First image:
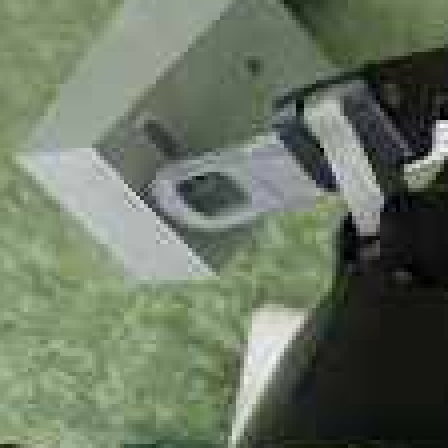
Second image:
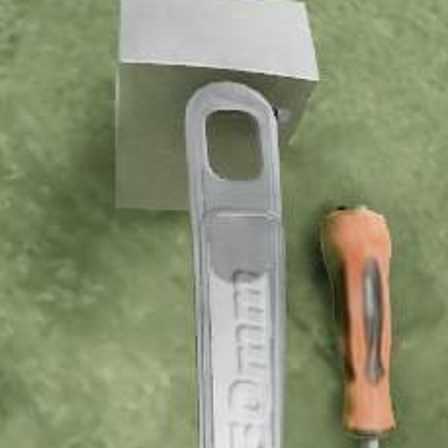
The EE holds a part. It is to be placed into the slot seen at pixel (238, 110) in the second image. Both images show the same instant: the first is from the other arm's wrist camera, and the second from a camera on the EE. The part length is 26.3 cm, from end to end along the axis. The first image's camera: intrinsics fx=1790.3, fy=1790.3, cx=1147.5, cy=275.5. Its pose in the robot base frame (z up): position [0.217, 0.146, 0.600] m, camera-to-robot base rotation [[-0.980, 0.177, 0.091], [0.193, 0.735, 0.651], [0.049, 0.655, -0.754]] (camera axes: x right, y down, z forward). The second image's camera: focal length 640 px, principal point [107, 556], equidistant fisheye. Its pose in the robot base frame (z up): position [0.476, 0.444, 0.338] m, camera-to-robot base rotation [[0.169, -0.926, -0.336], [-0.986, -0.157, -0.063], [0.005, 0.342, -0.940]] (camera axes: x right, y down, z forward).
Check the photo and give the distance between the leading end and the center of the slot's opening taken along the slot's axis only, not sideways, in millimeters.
4.7
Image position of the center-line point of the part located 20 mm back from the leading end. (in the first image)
[216, 191]
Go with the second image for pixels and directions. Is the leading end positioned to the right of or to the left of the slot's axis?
left
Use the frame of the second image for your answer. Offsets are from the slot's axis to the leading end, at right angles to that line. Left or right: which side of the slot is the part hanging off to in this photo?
left
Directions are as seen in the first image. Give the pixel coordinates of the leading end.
[165, 206]
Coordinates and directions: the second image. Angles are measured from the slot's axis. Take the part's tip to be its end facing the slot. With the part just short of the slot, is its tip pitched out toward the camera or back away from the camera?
Out toward the camera
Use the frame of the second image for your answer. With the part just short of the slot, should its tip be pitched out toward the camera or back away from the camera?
Back away from the camera
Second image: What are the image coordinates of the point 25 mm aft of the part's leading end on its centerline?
[232, 163]
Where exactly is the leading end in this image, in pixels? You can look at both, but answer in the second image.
[227, 84]
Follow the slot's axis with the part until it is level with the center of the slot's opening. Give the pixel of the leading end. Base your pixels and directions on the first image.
[155, 207]
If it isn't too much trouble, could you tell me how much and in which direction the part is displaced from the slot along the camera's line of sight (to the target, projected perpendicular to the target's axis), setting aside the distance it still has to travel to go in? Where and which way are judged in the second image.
17.6 mm toward the camera
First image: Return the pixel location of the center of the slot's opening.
[174, 154]
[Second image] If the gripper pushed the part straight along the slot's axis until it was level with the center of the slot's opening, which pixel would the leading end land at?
[226, 72]
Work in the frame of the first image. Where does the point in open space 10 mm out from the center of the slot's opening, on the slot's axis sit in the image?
[197, 151]
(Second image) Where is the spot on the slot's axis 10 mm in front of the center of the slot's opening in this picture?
[241, 135]
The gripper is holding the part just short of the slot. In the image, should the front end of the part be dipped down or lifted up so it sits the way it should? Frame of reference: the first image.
up
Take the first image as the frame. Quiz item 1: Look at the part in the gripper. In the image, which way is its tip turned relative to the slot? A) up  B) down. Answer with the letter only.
B
